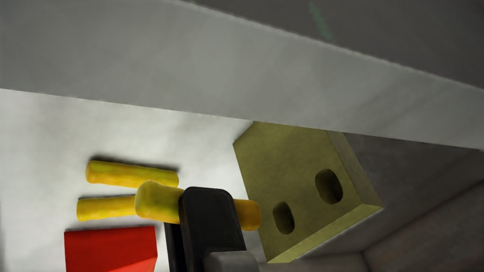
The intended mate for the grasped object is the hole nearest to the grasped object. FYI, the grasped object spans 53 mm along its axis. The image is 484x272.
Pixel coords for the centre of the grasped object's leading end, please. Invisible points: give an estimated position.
[256, 216]
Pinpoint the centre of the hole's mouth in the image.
[283, 217]
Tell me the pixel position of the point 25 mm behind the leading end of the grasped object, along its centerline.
[207, 207]
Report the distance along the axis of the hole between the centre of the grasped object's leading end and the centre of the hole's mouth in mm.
19.9 mm
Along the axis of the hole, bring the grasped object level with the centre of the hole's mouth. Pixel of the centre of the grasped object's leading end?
[287, 218]
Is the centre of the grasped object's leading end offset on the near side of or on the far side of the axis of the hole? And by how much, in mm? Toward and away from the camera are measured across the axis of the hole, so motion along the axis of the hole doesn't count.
2.7 mm to the near side
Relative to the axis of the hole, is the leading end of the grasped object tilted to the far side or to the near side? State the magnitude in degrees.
6° to the near side
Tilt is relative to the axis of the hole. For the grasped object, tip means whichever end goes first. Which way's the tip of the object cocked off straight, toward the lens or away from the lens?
Toward
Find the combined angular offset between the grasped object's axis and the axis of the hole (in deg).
7
